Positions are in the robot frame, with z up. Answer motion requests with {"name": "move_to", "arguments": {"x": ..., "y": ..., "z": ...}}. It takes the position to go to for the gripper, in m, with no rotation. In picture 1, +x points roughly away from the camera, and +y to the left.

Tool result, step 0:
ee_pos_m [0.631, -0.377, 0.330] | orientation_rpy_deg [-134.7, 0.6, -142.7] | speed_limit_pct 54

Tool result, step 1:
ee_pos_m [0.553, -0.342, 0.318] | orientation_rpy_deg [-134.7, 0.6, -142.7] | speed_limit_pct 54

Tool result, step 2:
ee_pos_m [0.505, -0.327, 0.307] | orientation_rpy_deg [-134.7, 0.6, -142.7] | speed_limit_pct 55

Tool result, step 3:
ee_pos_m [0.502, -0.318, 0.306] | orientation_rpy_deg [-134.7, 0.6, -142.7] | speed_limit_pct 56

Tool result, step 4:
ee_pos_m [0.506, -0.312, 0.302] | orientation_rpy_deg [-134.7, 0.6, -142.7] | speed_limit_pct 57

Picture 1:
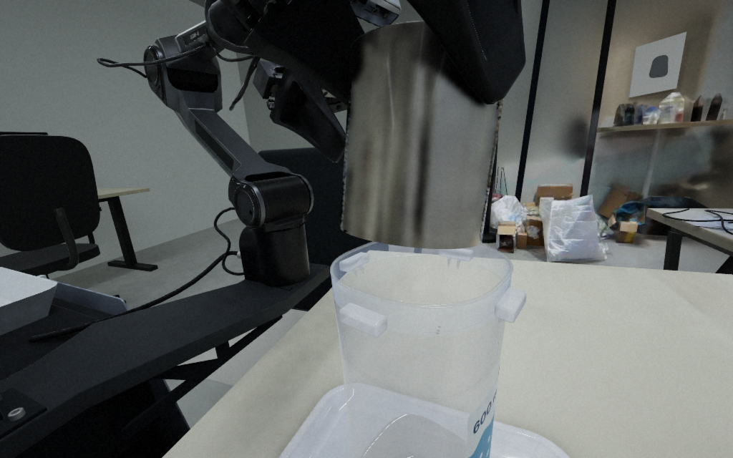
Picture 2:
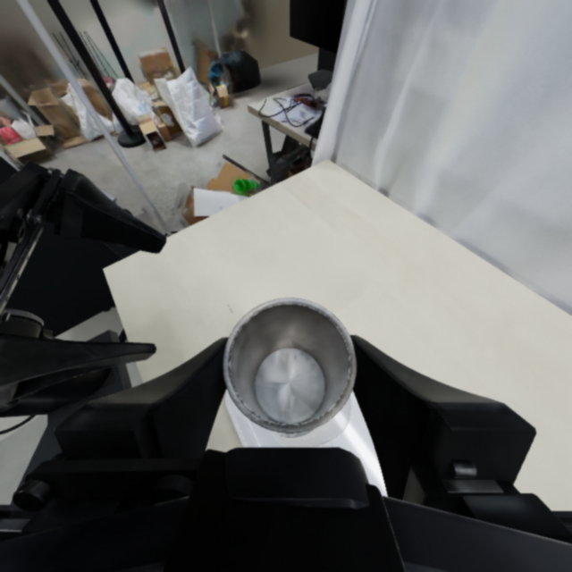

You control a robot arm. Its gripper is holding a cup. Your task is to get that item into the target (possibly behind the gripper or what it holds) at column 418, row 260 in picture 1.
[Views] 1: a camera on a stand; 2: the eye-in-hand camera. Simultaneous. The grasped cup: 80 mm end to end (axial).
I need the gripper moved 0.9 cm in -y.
{"name": "move_to", "arguments": {"x": 0.506, "y": -0.321, "z": 0.302}}
